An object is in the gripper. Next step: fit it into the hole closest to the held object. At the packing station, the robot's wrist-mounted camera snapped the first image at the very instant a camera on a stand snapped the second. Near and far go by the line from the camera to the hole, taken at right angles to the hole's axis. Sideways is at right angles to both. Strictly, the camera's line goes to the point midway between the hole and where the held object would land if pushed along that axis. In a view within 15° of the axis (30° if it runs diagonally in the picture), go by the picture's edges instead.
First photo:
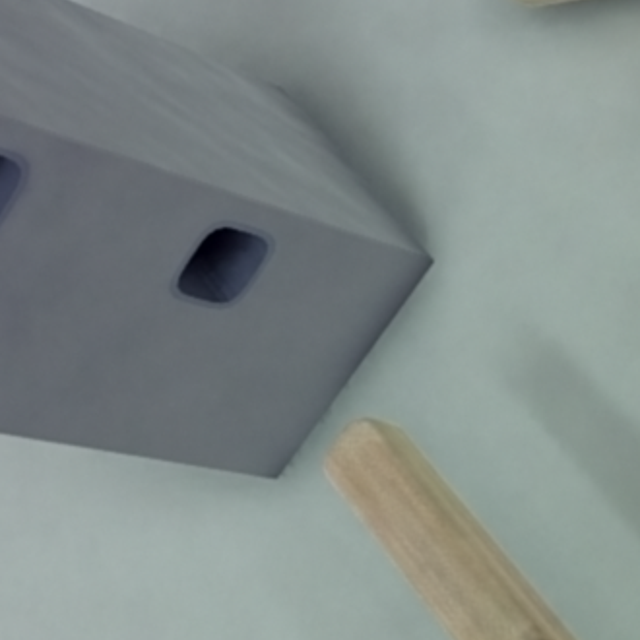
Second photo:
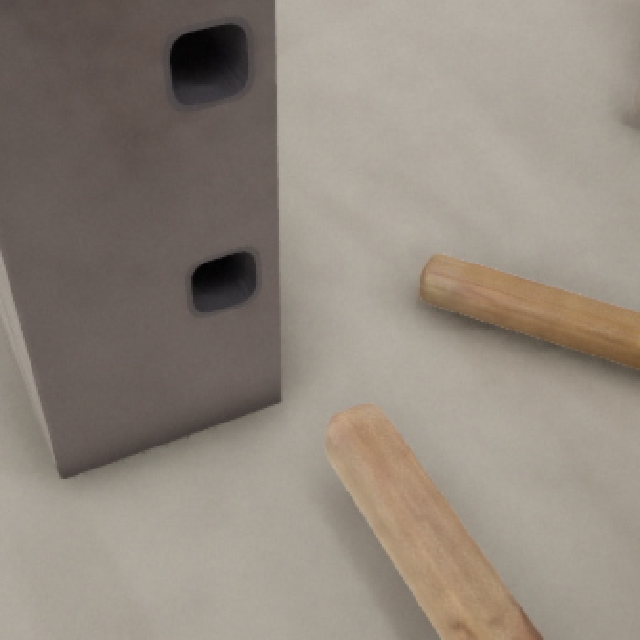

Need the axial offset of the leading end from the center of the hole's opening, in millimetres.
32.0 mm
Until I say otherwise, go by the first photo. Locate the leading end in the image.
(355, 440)
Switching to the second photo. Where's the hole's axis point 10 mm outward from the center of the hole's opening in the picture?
(254, 330)
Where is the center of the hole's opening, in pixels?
(224, 282)
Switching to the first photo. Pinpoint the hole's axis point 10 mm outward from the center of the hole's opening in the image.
(267, 323)
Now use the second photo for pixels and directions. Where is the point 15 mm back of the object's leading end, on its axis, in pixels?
(412, 520)
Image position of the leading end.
(347, 422)
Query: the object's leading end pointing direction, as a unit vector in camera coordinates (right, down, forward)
[-0.47, -0.67, 0.57]
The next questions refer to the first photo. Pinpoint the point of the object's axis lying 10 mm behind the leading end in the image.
(412, 511)
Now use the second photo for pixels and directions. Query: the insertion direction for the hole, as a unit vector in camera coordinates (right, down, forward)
[-0.46, -0.67, 0.58]
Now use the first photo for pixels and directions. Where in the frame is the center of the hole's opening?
(223, 266)
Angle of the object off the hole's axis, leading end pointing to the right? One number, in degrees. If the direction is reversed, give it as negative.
-1
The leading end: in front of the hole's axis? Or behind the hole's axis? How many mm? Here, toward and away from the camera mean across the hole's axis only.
in front, 4.8 mm
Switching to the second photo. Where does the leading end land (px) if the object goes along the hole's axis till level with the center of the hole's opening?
(237, 254)
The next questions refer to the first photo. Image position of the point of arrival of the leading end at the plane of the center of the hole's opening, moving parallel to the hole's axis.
(203, 242)
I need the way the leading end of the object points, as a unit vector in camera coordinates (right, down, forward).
[-0.53, -0.64, 0.56]
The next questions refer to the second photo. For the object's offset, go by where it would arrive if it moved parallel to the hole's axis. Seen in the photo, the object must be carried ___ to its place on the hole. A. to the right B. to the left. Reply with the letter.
B
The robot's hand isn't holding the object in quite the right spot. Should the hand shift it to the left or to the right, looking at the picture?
It should shift it to the left.
